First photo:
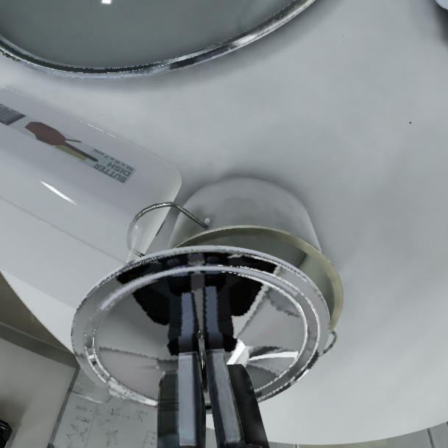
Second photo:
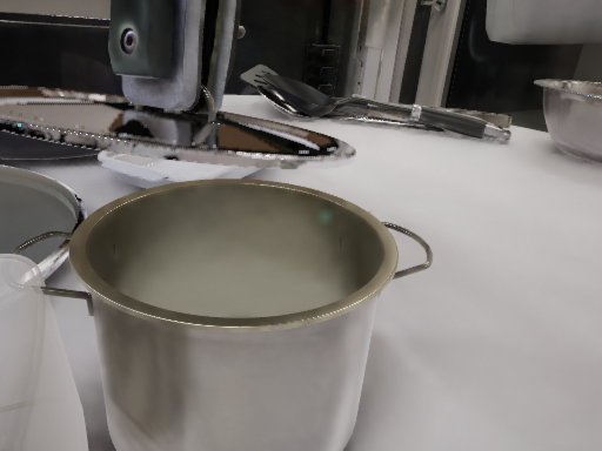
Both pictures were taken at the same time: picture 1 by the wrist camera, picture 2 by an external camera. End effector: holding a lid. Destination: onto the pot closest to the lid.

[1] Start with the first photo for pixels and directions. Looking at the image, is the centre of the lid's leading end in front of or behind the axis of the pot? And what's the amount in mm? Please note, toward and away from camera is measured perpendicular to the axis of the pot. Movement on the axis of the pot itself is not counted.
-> in front, 11.4 mm

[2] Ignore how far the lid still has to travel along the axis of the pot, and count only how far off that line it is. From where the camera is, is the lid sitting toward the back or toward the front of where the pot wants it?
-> front

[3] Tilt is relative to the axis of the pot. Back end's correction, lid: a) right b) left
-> b

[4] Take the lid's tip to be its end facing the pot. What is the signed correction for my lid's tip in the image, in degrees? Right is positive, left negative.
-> 9.6°

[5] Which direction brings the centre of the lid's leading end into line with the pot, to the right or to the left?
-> right

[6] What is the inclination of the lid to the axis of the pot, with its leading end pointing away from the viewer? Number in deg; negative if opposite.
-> +0.5
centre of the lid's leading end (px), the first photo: (202, 353)
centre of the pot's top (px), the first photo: (243, 315)
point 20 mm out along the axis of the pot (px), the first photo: (242, 348)
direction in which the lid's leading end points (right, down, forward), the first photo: [-0.06, -0.59, 0.81]
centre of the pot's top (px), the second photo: (241, 230)
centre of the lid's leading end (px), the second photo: (172, 128)
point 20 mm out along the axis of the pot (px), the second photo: (243, 169)
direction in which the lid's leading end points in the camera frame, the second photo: [-0.17, 0.95, 0.28]
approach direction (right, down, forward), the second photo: [-0.08, 0.91, 0.42]
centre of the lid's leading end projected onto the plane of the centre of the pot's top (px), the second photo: (176, 235)
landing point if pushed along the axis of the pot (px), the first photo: (209, 296)

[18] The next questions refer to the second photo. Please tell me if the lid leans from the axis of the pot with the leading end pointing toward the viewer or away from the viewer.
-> toward

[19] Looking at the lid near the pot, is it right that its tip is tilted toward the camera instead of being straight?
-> Yes
